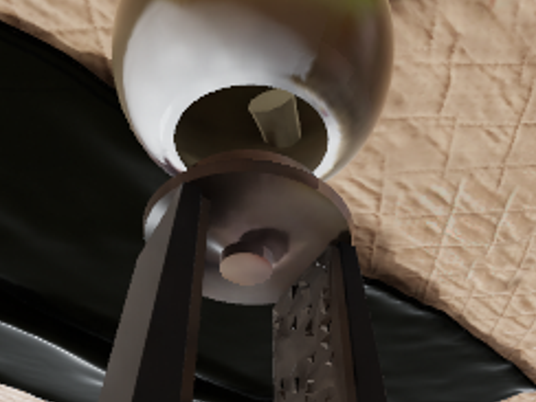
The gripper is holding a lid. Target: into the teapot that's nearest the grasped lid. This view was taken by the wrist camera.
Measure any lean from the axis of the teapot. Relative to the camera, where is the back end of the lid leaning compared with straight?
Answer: Toward the camera
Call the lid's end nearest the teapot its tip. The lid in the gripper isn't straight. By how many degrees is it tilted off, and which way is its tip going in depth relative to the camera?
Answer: 5°, tip away from the camera
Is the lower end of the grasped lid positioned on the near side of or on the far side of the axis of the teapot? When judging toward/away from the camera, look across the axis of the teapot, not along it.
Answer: Near side
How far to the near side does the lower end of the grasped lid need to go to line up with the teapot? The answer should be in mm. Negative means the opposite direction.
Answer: -2.7
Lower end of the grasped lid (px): (250, 208)
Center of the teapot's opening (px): (250, 143)
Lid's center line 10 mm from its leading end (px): (247, 242)
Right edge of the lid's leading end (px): (327, 211)
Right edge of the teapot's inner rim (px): (328, 145)
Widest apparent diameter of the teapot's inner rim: 154 px
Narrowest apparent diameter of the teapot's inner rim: 109 px
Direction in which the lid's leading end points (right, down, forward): [0.07, -0.62, 0.78]
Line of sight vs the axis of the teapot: 46°
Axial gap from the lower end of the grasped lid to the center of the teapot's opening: 22.8 mm
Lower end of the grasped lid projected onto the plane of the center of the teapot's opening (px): (251, 136)
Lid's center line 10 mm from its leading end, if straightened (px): (248, 244)
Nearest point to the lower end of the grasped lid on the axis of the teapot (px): (248, 215)
